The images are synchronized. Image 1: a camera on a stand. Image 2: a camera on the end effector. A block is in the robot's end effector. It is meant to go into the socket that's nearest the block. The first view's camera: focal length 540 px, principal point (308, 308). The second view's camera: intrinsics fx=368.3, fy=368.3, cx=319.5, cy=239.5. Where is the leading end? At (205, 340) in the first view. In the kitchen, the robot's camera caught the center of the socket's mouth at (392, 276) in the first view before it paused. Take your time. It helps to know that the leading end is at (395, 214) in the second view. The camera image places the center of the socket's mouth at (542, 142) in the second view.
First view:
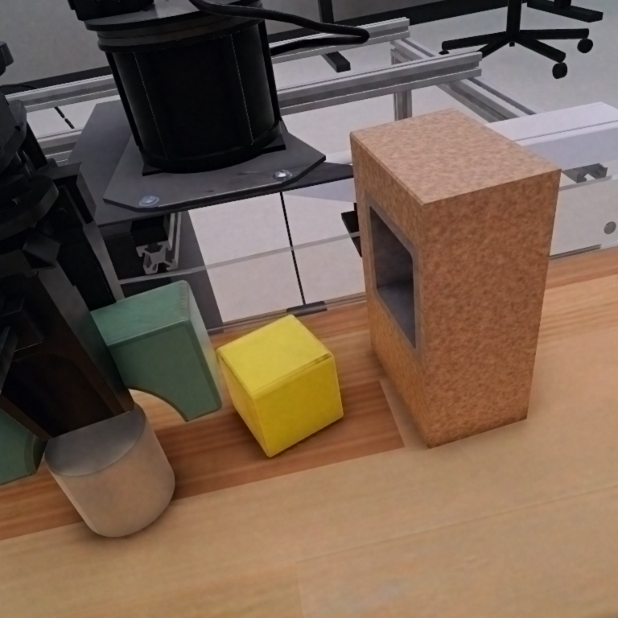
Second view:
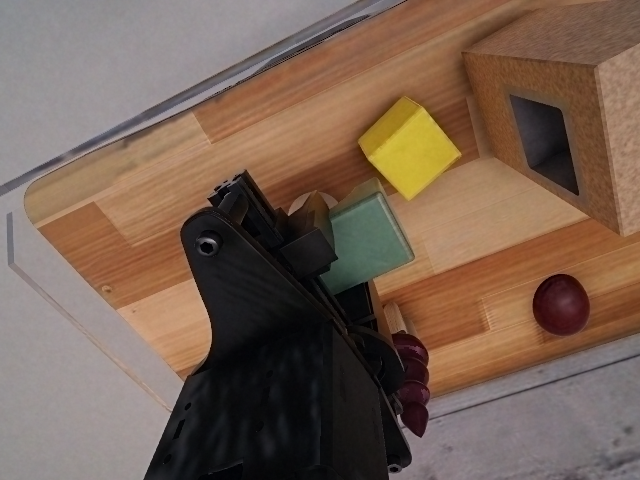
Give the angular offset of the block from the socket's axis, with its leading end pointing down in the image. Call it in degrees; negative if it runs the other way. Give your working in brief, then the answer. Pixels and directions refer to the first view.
Leading end at (205, 340)
20 mm back along its center line: (135, 363)
If it were straight, that would be at (134, 360)
The difference has a component of 3.5 px down in the image
At about 3.62 px/mm, that's 3.5 / 3.62 = 1.0 mm
Its back end leans asin(1.0 / 20) = 3° that way, so its leading end points up in the image
So: -3
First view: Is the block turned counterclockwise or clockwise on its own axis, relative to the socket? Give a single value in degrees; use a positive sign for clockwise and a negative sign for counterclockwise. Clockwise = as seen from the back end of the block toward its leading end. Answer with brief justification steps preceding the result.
Across its leading end, its midline runs from (188, 295) to (221, 382)
Matched to the socket, that would run from (188, 300) to (220, 377)
So it's rolled about 11° counterclockwise
So: -11
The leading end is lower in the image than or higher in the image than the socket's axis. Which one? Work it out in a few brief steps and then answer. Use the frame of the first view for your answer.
Leading end at (205, 340), socket at (392, 276)
Gap along the axis ≈ 56.3 mm
Pushed straight in, it lands at (394, 289)
Its miss has a component of 13.5 px down in the image
Scale that way ≈ 3.44 px/mm
Offset = 13.5 / 3.44 = 3.9 mm
So: lower
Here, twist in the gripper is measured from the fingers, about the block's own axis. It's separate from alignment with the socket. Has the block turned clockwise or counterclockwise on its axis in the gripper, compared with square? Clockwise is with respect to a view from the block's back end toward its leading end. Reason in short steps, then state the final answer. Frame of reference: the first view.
Across its leading end, its midline runs from (188, 295) to (221, 382)
Square in the fingers, that would run from (188, 299) to (220, 378)
So it's rolled about 9° counterclockwise
So: counterclockwise
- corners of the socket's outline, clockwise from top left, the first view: (369, 204), (412, 256), (416, 351), (376, 290)
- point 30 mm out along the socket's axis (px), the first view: (292, 302)
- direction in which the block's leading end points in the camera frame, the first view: [0.95, -0.31, 0.10]
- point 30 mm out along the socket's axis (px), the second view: (461, 183)
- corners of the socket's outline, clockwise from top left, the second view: (508, 93), (561, 108), (580, 197), (528, 167)
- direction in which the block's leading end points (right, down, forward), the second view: [0.87, -0.43, -0.25]
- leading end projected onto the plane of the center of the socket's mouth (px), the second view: (537, 144)
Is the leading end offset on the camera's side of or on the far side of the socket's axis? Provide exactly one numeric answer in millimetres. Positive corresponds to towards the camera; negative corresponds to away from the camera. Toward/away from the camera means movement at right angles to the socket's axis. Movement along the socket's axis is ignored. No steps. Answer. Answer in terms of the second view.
-4.0
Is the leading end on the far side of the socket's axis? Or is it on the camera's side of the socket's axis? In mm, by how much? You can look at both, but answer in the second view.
4.0 mm to the far side
